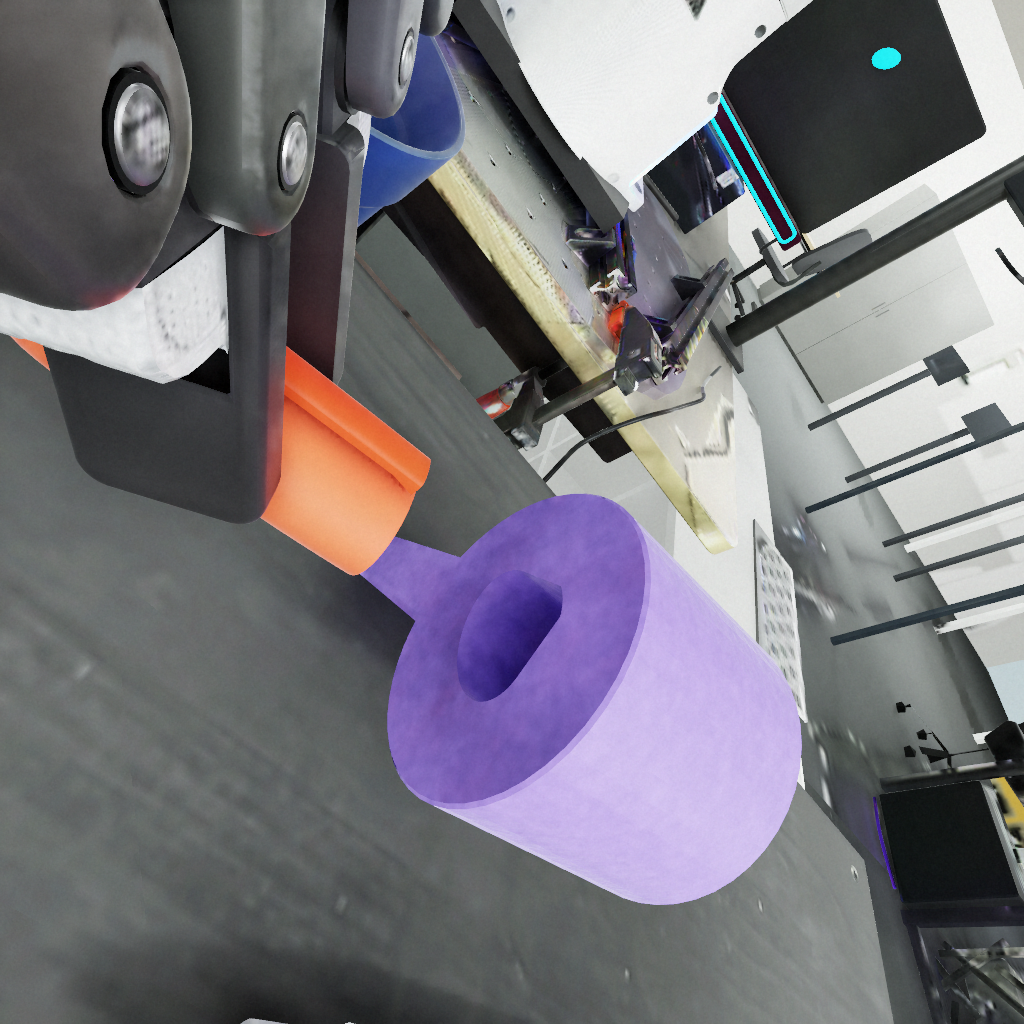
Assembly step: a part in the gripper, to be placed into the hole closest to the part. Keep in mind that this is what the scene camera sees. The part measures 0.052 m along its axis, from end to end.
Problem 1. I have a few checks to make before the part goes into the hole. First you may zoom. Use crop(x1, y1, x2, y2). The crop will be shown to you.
crop(210, 380, 620, 790)
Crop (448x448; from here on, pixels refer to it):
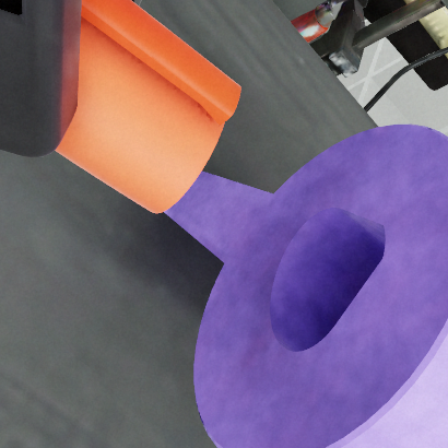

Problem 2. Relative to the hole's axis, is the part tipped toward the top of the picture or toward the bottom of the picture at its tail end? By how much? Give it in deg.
Down, 2 degrees

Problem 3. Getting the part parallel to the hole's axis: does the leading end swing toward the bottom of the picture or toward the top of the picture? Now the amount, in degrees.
Down, 2 degrees

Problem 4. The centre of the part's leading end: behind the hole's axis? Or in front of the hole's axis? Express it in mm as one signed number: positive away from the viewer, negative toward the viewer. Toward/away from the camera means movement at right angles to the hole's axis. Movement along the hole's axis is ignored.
4.4

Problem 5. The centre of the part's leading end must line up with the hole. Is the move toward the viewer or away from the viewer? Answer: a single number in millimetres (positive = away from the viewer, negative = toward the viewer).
-4.4

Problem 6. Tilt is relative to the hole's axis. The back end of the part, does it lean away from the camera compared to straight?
Yes

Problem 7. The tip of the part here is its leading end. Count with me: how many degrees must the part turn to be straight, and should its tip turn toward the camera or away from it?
2 degrees, away from the camera.

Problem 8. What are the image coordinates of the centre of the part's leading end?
(193, 145)

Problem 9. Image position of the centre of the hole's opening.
(318, 271)

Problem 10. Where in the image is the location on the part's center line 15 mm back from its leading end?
(101, 80)

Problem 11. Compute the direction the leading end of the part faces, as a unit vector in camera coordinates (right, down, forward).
[0.70, 0.56, 0.45]

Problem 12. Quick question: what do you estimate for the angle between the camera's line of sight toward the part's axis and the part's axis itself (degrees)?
72 degrees

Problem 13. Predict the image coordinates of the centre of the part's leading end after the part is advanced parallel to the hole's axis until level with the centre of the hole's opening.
(320, 242)

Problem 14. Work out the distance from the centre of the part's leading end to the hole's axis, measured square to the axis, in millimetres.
5.8 mm
